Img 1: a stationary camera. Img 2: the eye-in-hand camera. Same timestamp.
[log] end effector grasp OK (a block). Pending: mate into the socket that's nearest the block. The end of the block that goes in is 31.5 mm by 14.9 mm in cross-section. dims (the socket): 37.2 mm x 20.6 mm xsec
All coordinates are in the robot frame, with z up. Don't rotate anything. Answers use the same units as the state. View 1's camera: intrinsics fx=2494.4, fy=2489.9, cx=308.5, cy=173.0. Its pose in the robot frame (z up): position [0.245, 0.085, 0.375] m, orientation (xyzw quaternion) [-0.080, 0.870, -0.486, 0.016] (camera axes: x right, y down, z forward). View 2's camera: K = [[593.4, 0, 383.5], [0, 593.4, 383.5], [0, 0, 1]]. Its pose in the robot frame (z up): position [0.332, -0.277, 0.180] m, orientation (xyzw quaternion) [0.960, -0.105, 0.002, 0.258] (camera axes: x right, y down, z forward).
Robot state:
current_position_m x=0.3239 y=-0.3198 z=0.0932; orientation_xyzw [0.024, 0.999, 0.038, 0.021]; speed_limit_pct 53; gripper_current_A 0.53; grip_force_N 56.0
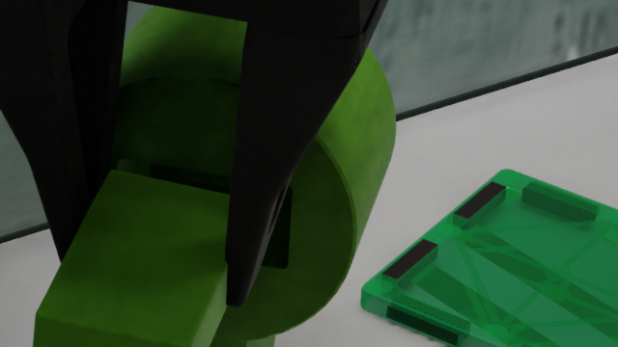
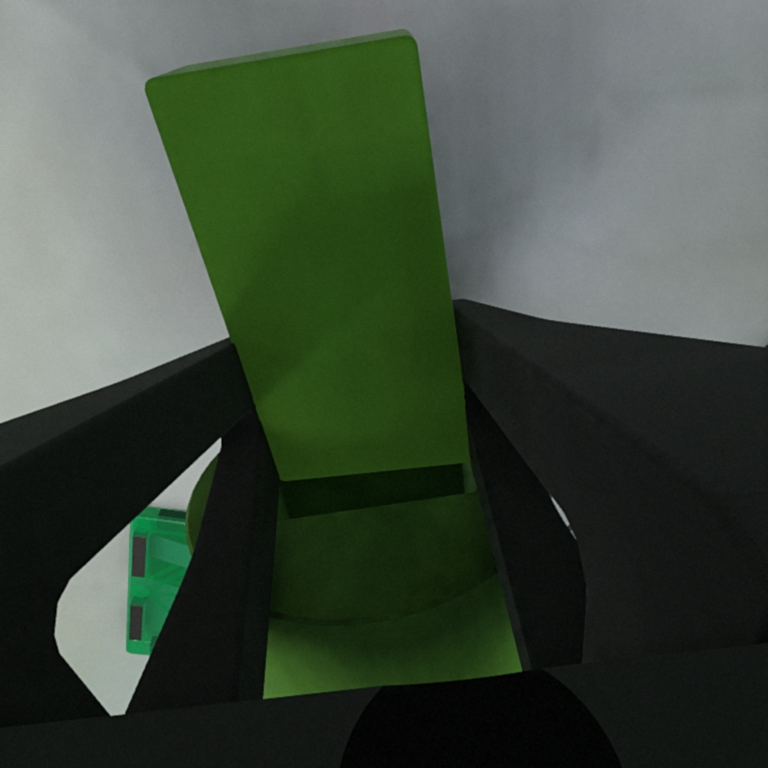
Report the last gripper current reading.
0.53 A

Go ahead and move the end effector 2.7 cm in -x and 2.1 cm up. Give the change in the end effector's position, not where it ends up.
x=-0.0270 y=0.0000 z=0.0210
